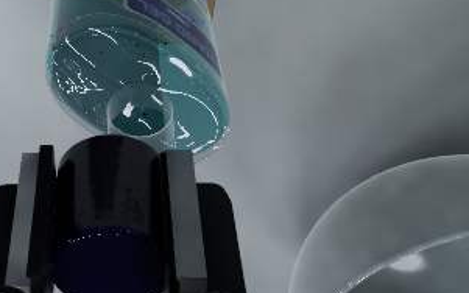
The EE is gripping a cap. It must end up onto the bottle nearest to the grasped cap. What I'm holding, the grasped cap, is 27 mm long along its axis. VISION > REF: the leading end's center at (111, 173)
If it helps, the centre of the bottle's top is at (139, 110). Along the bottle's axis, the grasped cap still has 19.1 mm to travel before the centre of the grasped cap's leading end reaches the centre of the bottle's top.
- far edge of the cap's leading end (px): (113, 211)
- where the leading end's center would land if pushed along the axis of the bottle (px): (111, 122)
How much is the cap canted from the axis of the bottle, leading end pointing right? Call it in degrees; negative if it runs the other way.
1
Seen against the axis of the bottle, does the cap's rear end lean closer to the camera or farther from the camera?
farther
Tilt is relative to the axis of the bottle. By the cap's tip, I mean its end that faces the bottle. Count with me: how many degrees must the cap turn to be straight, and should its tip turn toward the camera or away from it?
6 degrees, away from the camera.
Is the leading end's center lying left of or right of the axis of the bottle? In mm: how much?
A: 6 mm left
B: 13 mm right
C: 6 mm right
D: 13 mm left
A
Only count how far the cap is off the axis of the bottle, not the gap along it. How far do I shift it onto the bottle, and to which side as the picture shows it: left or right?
6 mm to the right
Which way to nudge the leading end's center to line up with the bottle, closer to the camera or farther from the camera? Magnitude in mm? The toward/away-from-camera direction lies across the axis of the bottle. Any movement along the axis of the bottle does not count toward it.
closer, 3 mm
